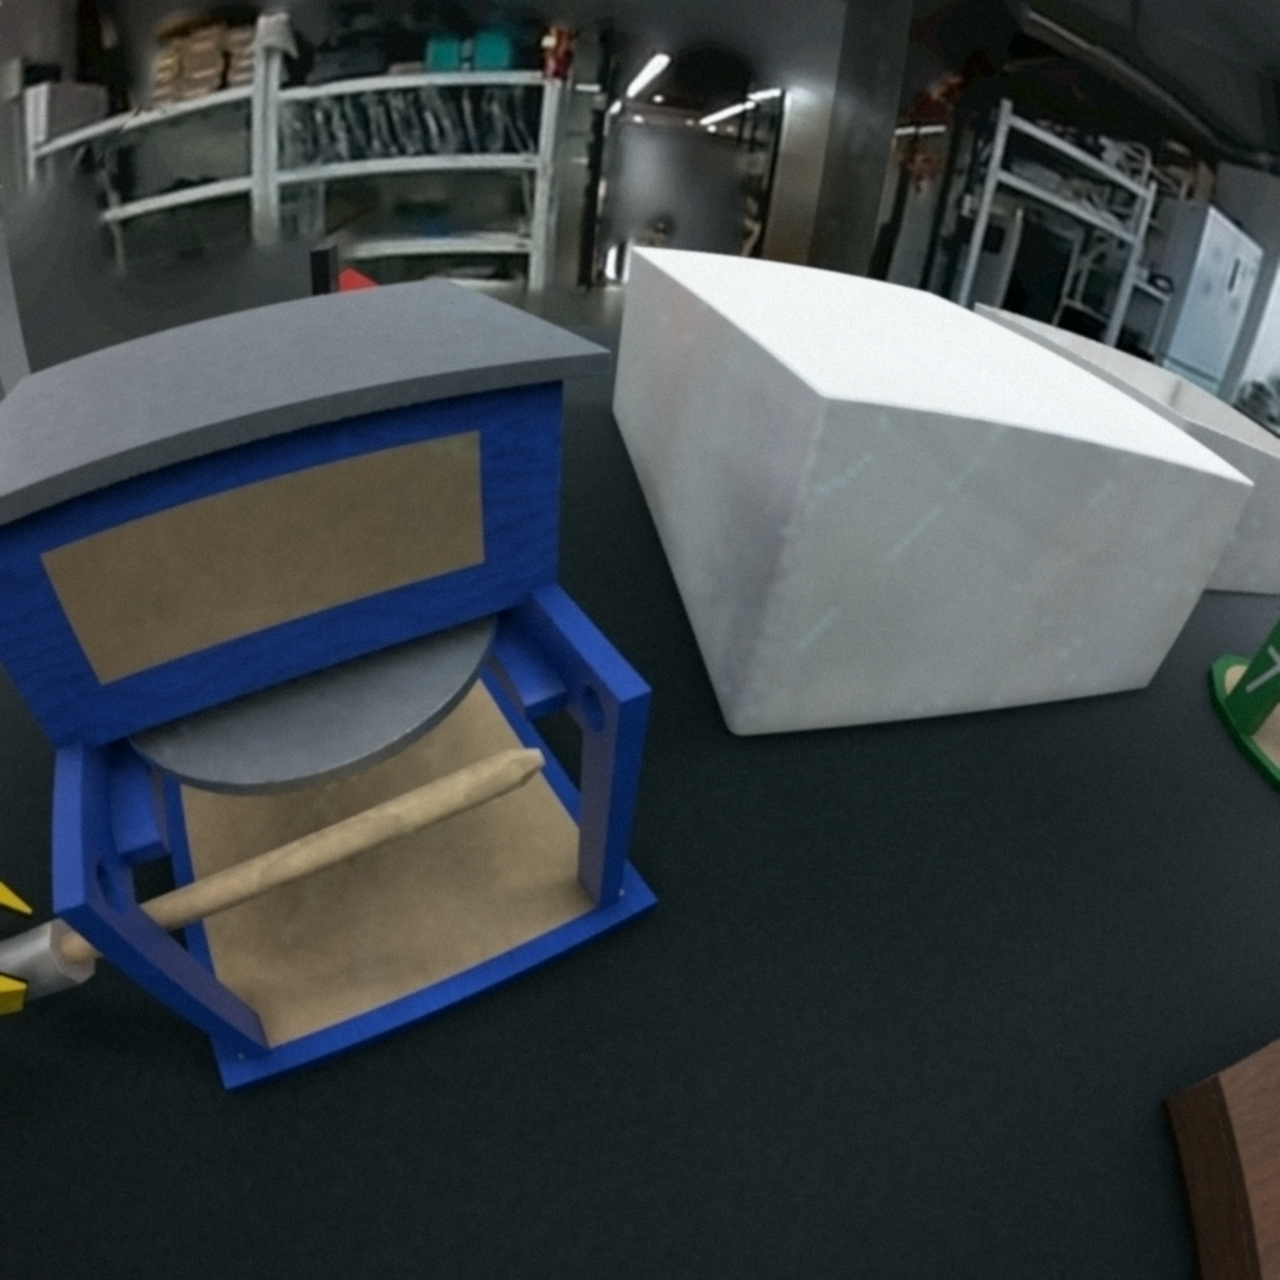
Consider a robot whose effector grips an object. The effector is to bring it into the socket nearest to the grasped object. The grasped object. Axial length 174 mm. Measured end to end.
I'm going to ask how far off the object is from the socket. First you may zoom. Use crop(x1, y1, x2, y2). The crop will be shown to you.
crop(370, 620, 630, 880)
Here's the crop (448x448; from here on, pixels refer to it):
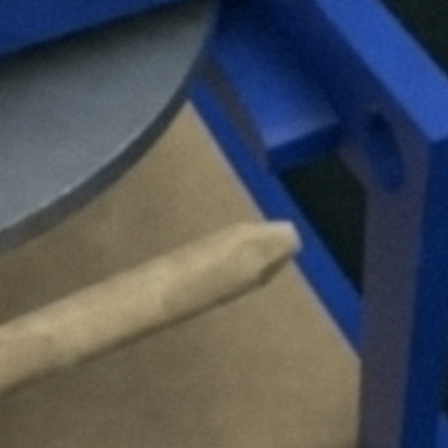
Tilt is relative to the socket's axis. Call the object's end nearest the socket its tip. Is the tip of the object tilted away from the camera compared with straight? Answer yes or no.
no
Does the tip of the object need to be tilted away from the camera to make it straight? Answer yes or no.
yes
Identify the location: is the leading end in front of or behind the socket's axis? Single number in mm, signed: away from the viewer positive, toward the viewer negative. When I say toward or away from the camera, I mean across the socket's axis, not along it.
-3.1
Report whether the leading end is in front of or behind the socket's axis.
In front
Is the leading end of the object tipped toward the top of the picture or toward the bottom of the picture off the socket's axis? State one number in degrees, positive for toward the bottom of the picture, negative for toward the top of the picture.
-2
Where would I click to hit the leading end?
(296, 234)
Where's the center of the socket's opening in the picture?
(382, 149)
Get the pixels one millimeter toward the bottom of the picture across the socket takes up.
7.7
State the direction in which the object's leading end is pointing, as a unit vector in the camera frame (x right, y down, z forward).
[0.90, -0.40, 0.19]
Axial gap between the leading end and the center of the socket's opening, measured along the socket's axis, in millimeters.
15.9 mm
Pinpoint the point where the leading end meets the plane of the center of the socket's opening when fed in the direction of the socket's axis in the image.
(407, 187)
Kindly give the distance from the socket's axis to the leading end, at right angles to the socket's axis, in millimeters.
6.6 mm
